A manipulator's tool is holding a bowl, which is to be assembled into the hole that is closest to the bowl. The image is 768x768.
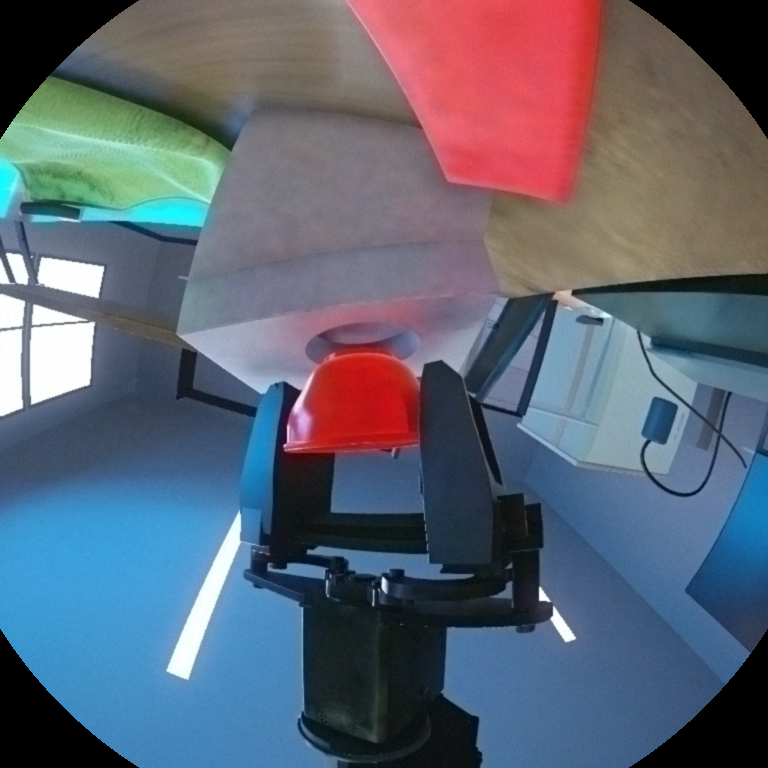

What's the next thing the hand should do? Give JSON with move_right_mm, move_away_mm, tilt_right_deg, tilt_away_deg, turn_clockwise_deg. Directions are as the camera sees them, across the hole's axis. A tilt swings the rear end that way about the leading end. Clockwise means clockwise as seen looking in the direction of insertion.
{"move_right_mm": 1.5, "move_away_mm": 6.8, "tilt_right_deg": 1, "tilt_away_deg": -3, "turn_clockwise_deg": 0}
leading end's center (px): [359, 360]
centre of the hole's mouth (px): [362, 349]
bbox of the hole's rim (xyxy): [305, 322, 419, 370]
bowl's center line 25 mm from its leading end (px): [364, 441]
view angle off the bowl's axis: 72 degrees
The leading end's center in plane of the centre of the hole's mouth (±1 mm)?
no
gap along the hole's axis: 6.4 mm
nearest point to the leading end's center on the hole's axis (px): [364, 367]
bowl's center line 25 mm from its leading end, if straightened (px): [365, 440]
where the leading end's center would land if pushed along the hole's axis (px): [357, 341]
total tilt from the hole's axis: 3 degrees
